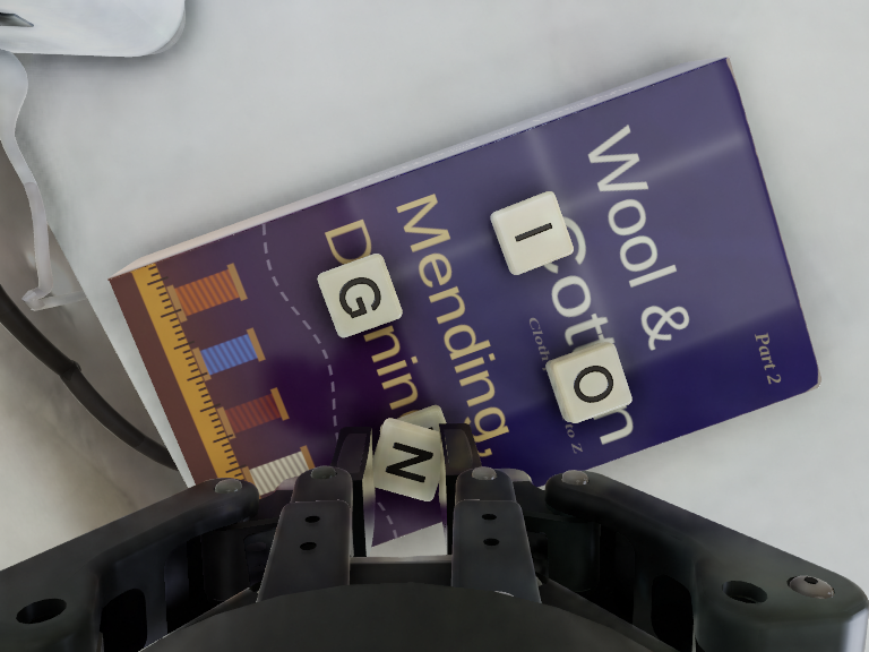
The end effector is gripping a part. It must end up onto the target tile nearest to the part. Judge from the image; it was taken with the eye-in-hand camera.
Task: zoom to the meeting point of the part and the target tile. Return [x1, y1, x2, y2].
[290, 360, 470, 540]
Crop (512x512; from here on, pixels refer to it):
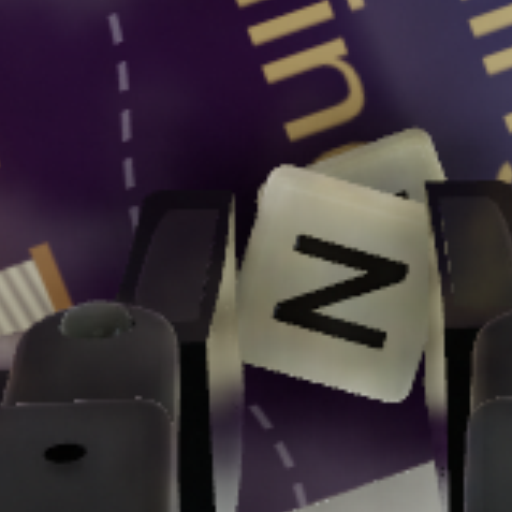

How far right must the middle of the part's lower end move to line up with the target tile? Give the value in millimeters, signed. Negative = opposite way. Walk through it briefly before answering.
Leading end at [339, 277], target tile at [371, 249]
Gap along the axis ≈ 10.0 mm
Pushed straight on, it lands at [339, 246]
Its miss has a component of 31.7 px left
Scale that way ≈ 9.64 px/mm
Offset = 31.7 / 9.64 = 3.3 mm
=> 3.3

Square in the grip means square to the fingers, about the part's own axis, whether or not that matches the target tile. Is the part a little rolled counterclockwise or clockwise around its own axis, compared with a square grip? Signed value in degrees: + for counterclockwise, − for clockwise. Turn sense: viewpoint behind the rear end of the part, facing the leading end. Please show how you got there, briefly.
Across its leading end, its midline runs from [245, 250] to [432, 303]
Square in the fingers, that would run from [241, 279] to [437, 275]
So it's rolled about 18° clockwise
=> -18

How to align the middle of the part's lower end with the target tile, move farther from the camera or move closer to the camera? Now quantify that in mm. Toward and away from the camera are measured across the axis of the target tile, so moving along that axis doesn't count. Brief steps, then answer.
Leading end at [339, 277], target tile at [371, 249]
Gap along the axis ≈ 10.0 mm
Pushed straight on, it lands at [339, 246]
Its miss has a component of 4.2 px closer to the camera
Scale that way ≈ 9.33 px/mm
Offset = 4.2 / 9.33 = 0.5 mm
=> farther, 0.5 mm

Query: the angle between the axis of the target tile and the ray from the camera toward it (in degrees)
18 degrees
